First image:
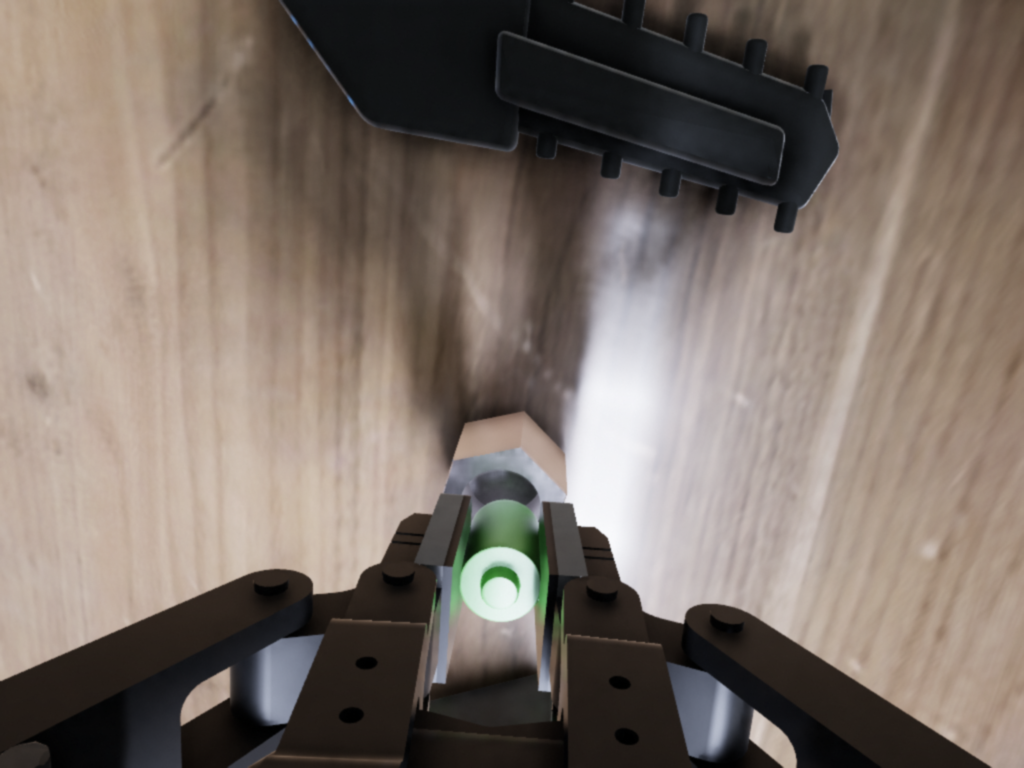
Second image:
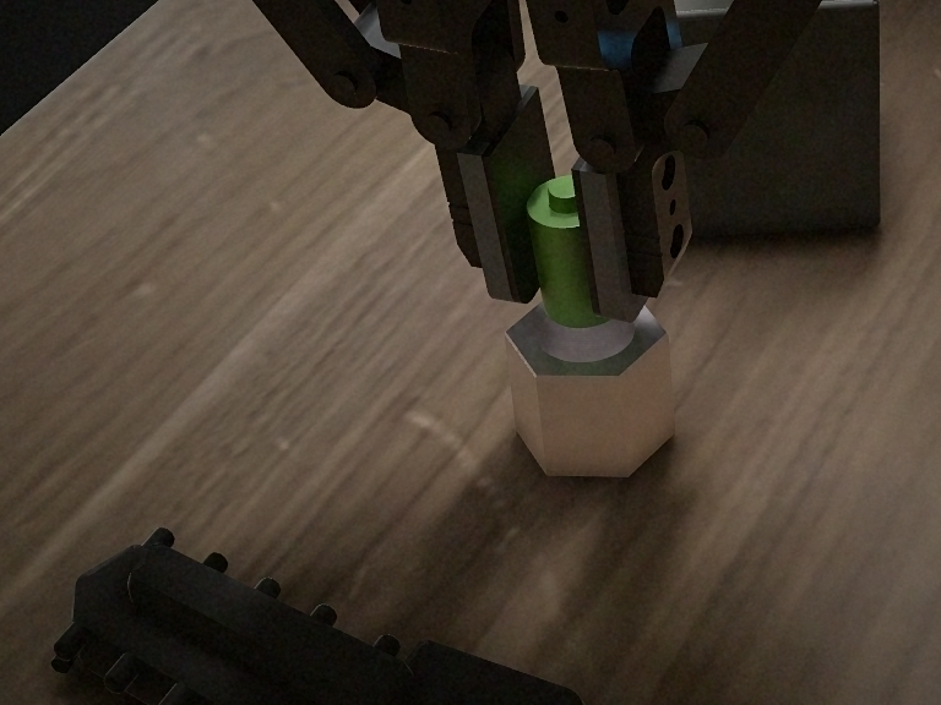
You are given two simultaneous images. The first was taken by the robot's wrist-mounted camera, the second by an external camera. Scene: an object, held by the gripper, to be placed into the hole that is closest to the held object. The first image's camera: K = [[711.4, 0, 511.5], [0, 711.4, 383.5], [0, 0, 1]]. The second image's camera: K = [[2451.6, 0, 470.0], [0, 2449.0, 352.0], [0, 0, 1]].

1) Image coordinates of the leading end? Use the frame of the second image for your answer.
(585, 301)
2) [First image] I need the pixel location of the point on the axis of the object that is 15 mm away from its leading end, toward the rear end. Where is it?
(502, 562)
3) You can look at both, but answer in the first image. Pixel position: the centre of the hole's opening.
(500, 506)
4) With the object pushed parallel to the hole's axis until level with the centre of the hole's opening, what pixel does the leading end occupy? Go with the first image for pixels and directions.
(506, 524)
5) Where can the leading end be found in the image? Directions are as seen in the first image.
(505, 532)
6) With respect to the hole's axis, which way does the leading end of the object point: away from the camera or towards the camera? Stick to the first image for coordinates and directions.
Away
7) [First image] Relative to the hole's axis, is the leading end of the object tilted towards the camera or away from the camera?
Away
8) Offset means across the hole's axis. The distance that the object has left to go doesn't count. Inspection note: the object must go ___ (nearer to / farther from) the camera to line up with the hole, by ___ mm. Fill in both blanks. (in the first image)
Nearer to, 4.2 mm
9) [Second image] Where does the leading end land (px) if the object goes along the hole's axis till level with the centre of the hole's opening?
(586, 317)
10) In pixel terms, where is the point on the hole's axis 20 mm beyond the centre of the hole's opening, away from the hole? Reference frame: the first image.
(493, 550)
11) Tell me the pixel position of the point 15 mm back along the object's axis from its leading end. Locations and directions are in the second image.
(575, 241)
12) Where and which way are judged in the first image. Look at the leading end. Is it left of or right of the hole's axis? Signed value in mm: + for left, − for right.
-1.9
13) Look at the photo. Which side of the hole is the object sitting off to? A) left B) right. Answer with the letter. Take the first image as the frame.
B
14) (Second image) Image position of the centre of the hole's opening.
(585, 332)
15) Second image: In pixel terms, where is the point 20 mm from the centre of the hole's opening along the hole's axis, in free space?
(577, 247)
